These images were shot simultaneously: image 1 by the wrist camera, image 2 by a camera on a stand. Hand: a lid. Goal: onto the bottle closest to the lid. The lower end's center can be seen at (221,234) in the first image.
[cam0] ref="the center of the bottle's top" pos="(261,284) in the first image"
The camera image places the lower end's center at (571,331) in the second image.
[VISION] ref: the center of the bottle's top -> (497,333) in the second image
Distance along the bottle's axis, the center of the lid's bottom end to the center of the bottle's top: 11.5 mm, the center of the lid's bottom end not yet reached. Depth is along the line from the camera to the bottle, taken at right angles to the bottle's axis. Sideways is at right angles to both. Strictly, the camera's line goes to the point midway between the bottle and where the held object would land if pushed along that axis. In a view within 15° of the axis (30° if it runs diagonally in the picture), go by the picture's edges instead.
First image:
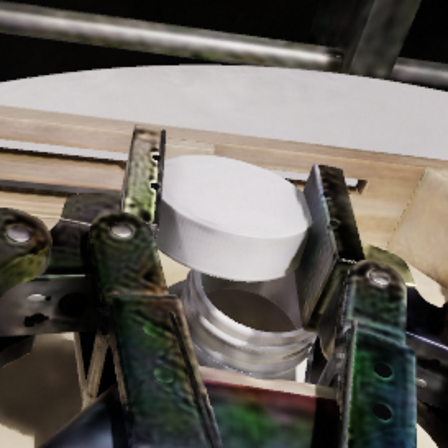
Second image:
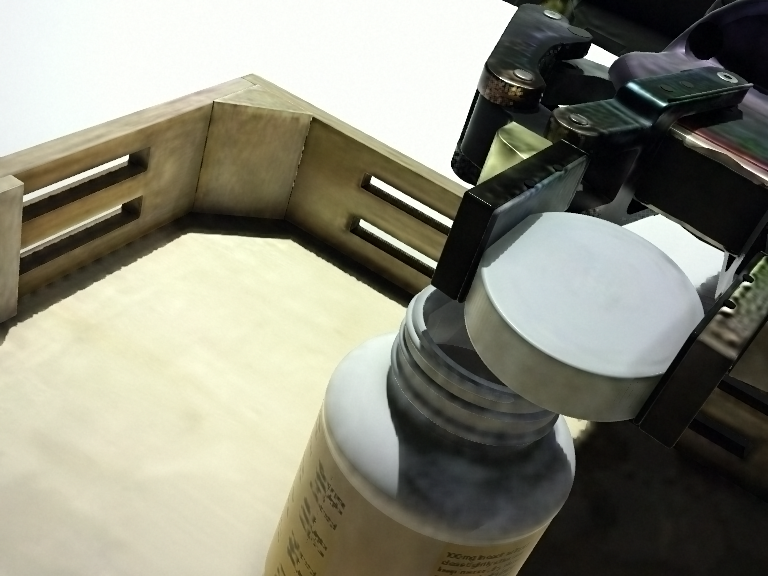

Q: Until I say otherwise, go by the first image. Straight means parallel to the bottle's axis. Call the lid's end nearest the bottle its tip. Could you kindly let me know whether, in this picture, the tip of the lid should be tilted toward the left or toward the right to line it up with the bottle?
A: The tip should be tilted toward the left.
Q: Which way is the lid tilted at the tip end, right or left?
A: Right
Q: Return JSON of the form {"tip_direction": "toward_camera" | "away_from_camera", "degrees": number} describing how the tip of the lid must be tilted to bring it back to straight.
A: {"tip_direction": "away_from_camera", "degrees": 11}
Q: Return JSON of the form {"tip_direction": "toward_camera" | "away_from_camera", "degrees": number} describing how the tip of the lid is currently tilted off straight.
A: {"tip_direction": "toward_camera", "degrees": 11}
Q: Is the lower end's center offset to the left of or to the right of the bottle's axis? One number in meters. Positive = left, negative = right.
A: 0.0131
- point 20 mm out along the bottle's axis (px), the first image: (284,224)
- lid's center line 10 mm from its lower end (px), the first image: (232,198)
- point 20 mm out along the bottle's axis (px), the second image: (537,252)
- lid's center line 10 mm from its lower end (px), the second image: (590,293)
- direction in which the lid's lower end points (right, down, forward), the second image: [-0.17, 0.69, 0.70]
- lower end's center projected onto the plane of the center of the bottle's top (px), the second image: (546,376)
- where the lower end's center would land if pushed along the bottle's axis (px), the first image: (210,268)
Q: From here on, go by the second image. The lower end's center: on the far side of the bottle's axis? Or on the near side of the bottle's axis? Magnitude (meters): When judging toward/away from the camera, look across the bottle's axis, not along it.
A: 0.0052 m to the near side
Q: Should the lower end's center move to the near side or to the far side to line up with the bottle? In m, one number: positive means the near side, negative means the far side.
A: -0.0052
